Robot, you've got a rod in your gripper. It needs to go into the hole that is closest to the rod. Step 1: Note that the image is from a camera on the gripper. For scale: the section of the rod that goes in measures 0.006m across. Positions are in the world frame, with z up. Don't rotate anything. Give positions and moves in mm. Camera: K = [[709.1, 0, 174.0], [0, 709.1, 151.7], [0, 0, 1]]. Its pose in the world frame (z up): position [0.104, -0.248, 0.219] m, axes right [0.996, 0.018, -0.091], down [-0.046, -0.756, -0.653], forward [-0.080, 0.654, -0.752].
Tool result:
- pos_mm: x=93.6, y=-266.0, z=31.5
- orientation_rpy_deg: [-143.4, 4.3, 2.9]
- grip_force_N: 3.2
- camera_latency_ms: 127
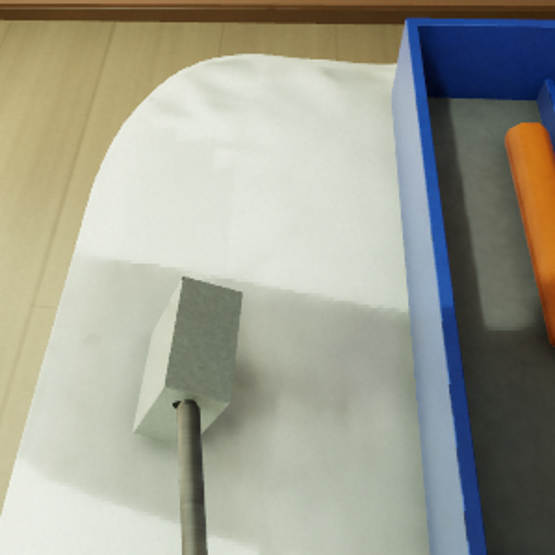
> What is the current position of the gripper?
x=93.6, y=-266.0, z=31.5
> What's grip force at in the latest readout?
3.2 N
